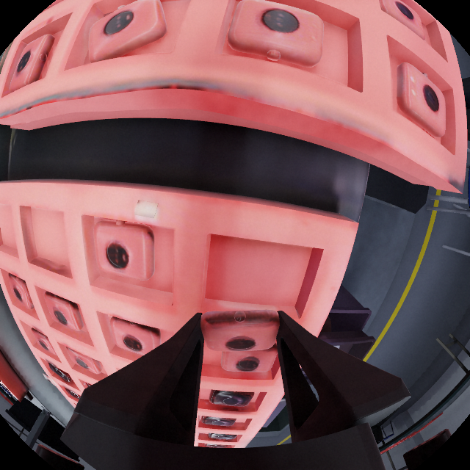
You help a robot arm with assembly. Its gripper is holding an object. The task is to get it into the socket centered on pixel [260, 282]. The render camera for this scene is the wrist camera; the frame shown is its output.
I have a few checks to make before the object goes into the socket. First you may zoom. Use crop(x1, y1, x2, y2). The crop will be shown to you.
crop(80, 150, 360, 430)
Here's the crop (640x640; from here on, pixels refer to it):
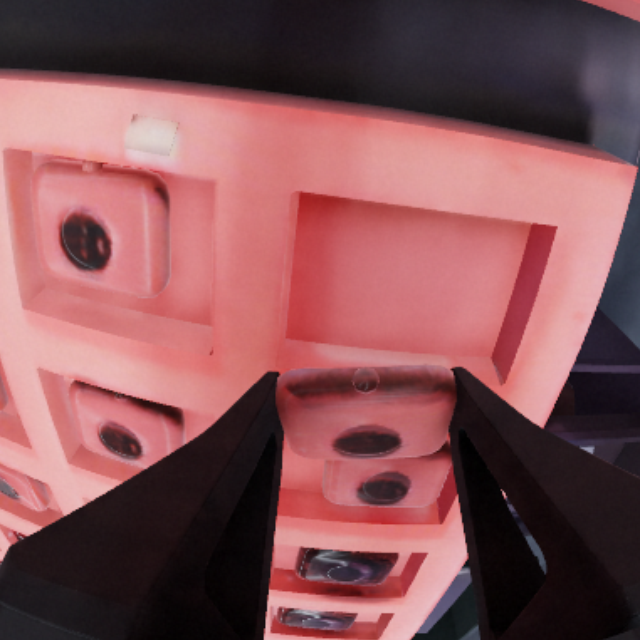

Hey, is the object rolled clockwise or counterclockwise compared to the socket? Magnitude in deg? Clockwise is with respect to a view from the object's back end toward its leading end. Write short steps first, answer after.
Across its leading end, its midline runs from [282, 404] to [448, 399]
Matched to the socket, that would run from [282, 397] to [445, 406]
So it's rolled about 10° counterclockwise
So: Counterclockwise, 10 degrees

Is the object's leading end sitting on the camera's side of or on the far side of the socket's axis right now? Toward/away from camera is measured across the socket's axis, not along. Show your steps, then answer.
Leading end at [365, 403], socket at [412, 303]
Gap along the axis ≈ 7.5 mm
Pushed straight in, it lands at [365, 384]
Its miss has a component of 75.0 px away from the camera
Scale that way ≈ 3.22 px/mm
Offset = 75.0 / 3.22 = 23.3 mm
So: Far side

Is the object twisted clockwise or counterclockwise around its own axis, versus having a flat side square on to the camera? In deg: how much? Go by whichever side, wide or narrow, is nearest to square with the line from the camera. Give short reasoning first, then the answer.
Across its leading end, its midline runs from [282, 404] to [448, 399]
Square to the camera, that would run from [282, 404] to [448, 399]
So it's rolled about 0°
So: 0 degrees

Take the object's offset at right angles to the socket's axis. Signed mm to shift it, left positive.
-13.9 mm

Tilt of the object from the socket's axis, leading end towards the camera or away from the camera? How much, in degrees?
Towards, 16 degrees

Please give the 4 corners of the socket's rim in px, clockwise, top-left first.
[290, 189], [558, 224], [504, 386], [275, 367]

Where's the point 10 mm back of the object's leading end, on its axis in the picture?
[366, 438]

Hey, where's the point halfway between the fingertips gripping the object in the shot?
[365, 390]

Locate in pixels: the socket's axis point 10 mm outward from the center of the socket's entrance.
[417, 326]

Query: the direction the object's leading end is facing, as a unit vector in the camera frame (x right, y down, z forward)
[-0.01, -0.54, 0.84]

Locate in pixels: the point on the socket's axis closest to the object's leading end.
[416, 320]
